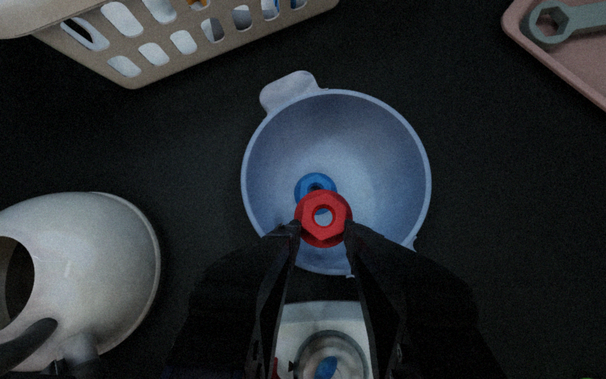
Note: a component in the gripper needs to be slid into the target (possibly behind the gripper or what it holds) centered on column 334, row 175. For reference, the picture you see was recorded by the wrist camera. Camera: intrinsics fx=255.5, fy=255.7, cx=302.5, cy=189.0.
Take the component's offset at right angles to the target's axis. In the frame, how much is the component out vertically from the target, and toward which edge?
27.0 mm, toward the bottom edge

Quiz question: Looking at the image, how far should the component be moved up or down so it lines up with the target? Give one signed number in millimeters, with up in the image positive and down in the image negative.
+27.0 mm

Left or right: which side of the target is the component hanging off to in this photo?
left

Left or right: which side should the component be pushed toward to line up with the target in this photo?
right
